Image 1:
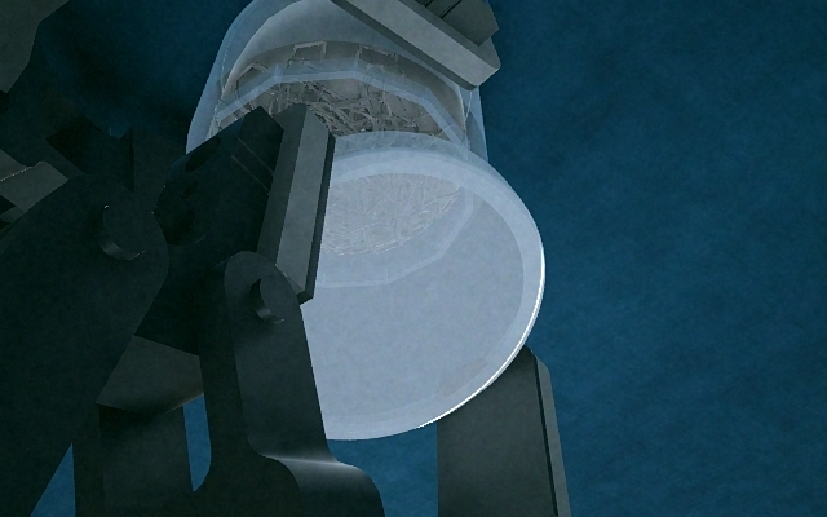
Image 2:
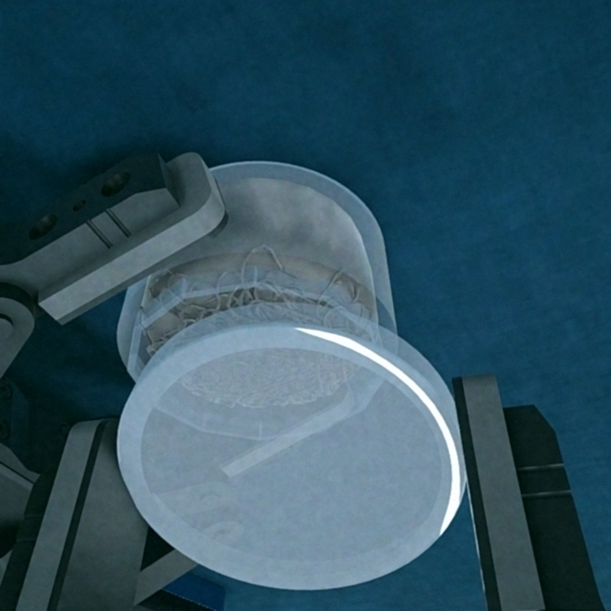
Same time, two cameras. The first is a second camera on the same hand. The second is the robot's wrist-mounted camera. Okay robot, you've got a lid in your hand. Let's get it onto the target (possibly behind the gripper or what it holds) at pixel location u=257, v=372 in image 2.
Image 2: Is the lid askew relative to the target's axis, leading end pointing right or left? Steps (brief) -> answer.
Leading end at (292, 447)
10 mm back along its center line: (287, 487)
If it were straight, that would be at (292, 499)
The difference has a component of 5.8 px left
At about 5.92 px/mm, that's 5.8 / 5.92 = 1.0 mm
Its tail end leans asin(1.0 / 10) = 6° that way, so its leading end points right
=> right
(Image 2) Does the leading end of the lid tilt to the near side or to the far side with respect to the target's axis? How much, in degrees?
18° to the far side
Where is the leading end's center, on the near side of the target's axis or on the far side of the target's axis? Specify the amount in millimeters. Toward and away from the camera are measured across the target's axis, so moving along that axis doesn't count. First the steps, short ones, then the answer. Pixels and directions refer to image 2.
Image 2: leading end at (292, 447), target at (257, 372)
Image 1: leading end at (373, 288), target at (337, 192)
Let g be the gap along the axis, d the offset away from image 2's camera, and s the offset to the right in image 2
s ≈ 7.2 mm
In image 2 it looks 13.2 mm out along the axis: 0.8 g + 0.6 d - 0.02 s = 13.2
In image 1 it looks 8.3 mm across the axis (right is positive): -0.89 d + 0.46 s = 8.3
Solving: g = 20.9 mm, d = -5.6 mm
=> 5.6 mm to the near side
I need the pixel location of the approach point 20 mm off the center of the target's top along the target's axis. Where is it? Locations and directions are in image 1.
(328, 265)
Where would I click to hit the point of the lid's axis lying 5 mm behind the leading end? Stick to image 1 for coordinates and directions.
(379, 304)
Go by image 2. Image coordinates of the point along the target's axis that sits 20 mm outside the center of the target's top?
(253, 458)
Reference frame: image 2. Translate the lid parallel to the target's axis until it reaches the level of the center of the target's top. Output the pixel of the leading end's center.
(293, 356)
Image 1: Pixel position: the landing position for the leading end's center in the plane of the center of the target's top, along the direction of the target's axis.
(377, 212)
